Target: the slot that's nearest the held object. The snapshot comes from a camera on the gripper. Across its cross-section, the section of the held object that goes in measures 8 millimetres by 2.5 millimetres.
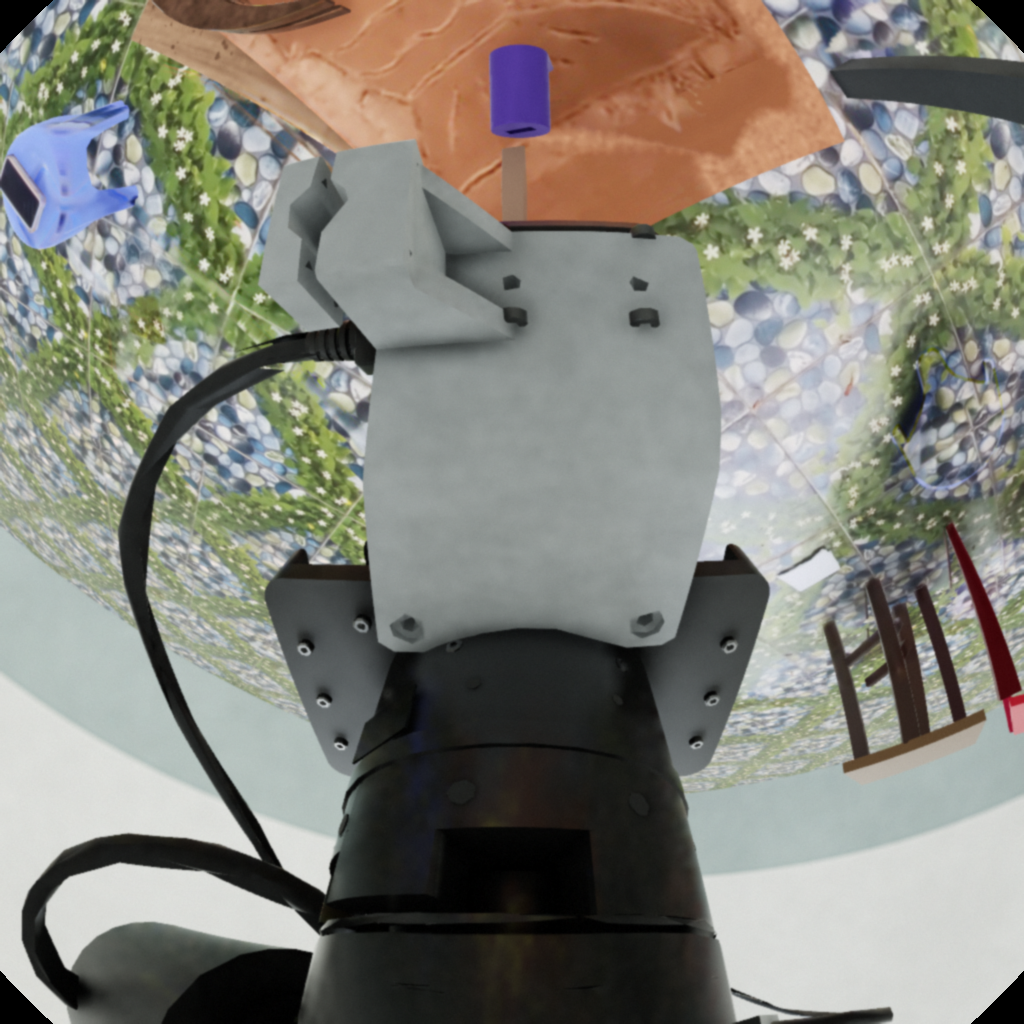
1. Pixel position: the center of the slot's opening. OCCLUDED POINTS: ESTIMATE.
(520, 130)
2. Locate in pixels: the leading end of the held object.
(513, 147)
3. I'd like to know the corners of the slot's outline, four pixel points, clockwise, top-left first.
(504, 131), (530, 126), (537, 129), (511, 134)
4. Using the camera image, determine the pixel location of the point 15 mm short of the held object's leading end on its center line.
(514, 190)
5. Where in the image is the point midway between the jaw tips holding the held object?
(519, 517)
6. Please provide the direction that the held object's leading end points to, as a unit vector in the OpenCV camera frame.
[-0.02, -0.88, -0.48]
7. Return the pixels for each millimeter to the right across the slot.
3.3
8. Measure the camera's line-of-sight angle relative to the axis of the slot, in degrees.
73
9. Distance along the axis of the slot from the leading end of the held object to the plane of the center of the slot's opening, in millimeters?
4.7 mm
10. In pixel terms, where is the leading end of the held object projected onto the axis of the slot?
(521, 144)
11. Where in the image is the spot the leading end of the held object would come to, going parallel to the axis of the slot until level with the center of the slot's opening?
(513, 134)
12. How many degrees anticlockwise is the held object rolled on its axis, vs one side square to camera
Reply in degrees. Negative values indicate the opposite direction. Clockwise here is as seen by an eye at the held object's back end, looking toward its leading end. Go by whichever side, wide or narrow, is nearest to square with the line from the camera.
29
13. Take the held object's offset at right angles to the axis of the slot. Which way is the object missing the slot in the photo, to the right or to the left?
It's missing it to the left.
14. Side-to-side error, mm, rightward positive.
-2.3 mm
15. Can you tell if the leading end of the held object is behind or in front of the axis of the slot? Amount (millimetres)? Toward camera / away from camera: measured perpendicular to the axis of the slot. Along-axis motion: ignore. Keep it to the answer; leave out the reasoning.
3.8 mm behind
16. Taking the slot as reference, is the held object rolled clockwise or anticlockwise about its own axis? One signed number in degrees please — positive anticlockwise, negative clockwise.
-4
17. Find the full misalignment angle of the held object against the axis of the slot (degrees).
1
